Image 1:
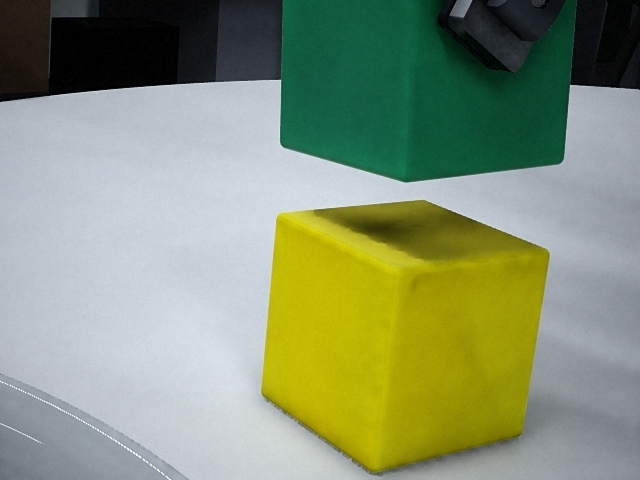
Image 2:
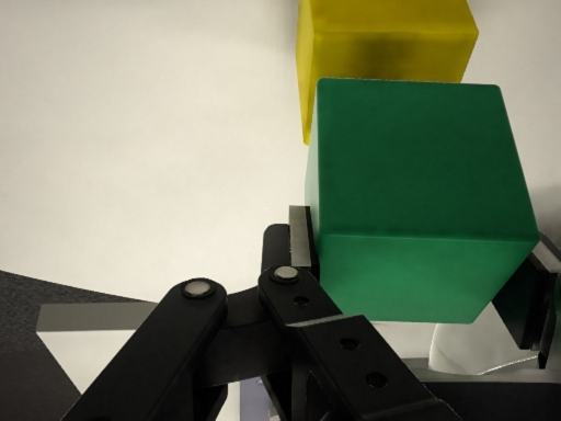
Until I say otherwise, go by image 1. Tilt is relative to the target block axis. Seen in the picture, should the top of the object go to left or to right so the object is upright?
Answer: right
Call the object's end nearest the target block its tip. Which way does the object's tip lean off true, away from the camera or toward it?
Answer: Toward
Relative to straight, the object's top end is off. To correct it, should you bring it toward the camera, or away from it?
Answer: toward
